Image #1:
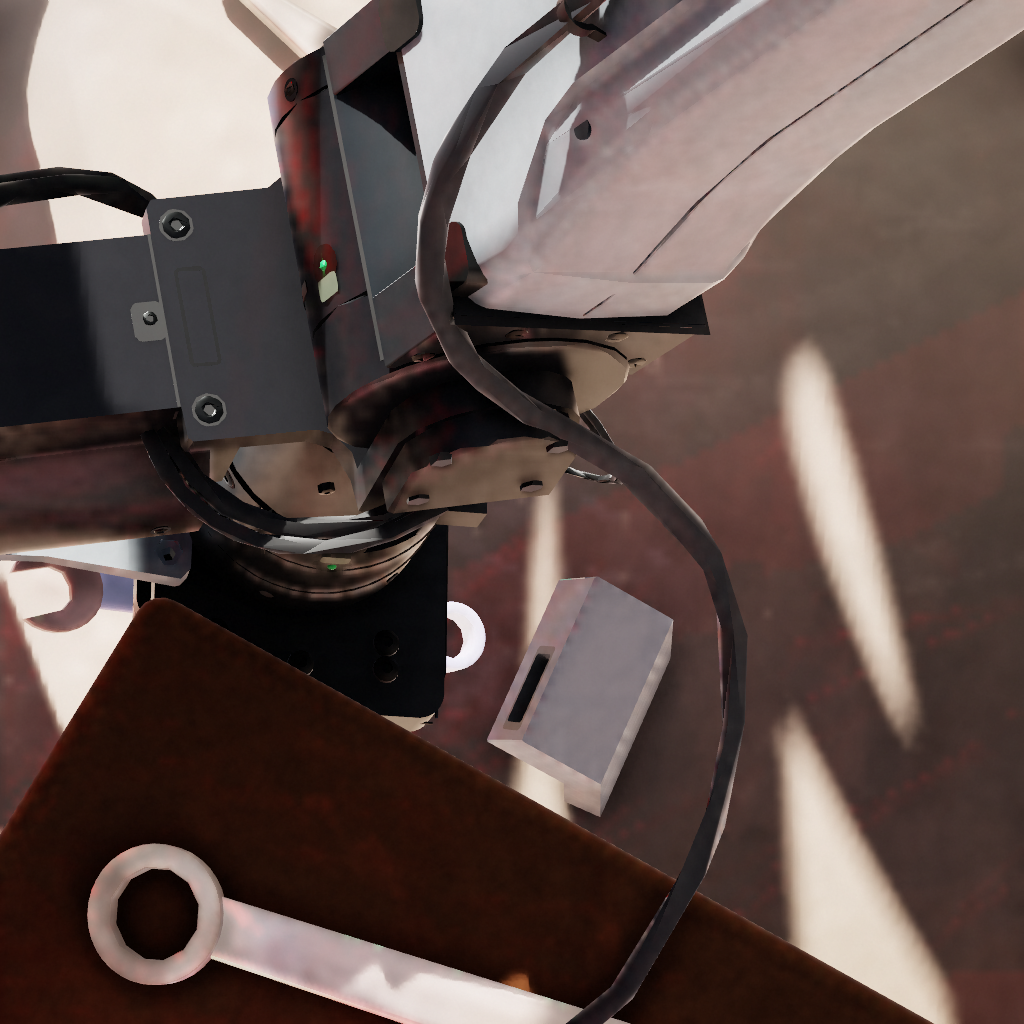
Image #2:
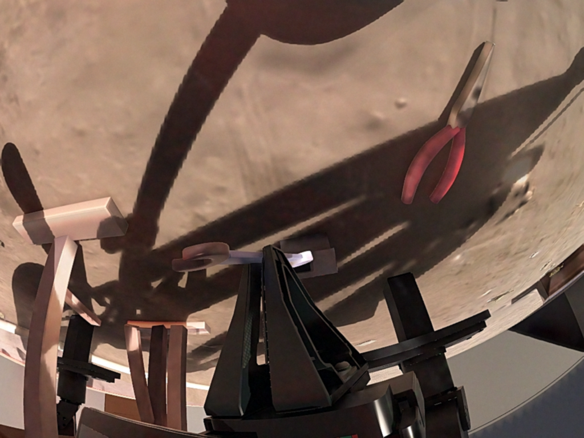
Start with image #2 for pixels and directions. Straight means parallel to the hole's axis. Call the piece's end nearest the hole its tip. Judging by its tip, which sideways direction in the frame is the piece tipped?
Right

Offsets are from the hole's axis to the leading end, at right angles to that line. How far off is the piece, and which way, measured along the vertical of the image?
6 mm toward the top

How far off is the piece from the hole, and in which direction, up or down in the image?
6 mm up

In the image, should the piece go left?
Yes

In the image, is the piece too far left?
No

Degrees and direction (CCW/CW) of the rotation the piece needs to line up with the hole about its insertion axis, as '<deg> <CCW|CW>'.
11 CW

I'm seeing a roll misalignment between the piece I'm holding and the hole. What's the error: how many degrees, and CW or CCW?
11° CCW

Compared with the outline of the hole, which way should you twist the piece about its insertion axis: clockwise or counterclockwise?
Twist it clockwise.

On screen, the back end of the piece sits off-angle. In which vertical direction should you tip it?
Up

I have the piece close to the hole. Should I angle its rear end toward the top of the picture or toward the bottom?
Top
